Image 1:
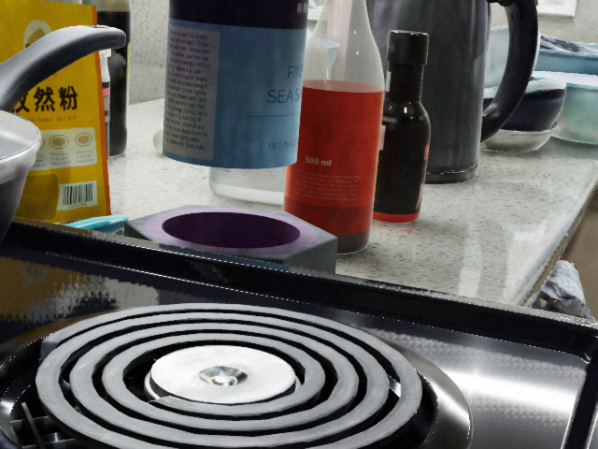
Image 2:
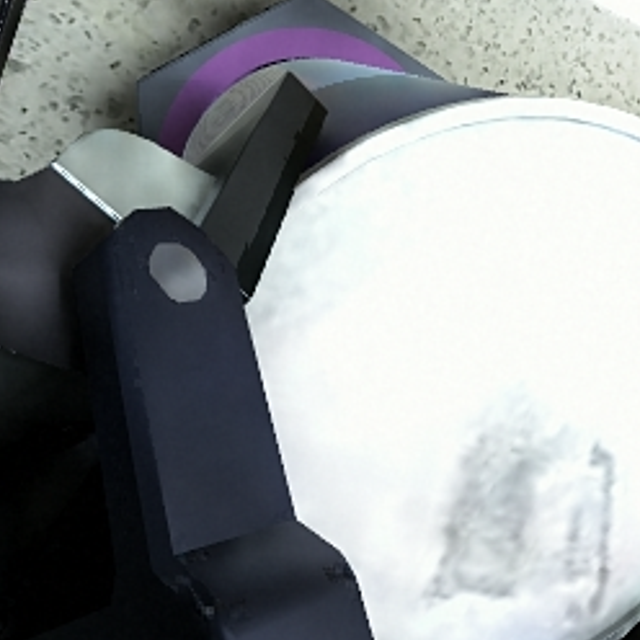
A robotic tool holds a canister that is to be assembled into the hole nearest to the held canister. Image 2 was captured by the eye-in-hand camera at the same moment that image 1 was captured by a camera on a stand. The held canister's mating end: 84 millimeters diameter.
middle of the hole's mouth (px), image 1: (231, 229)
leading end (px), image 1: (229, 155)
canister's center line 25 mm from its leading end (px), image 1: (231, 115)
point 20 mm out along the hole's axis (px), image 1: (233, 198)
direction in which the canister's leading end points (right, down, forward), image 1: [-0.07, 0.97, 0.24]
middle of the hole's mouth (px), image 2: (306, 178)
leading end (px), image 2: (317, 196)
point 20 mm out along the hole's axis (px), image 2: (315, 189)
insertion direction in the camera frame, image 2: [-0.25, -0.25, 0.93]
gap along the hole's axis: 0.0482 m
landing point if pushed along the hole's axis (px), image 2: (296, 168)
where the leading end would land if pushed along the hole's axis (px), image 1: (225, 230)
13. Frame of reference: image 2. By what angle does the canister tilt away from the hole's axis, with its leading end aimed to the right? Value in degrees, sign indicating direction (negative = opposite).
-1
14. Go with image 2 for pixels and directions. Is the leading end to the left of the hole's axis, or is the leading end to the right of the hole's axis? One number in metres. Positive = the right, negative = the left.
-0.0037
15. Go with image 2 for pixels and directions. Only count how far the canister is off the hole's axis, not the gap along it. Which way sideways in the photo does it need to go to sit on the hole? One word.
right
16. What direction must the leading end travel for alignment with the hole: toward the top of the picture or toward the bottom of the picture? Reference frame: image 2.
down
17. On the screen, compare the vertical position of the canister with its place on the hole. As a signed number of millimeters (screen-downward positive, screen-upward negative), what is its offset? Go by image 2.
-3.9 mm
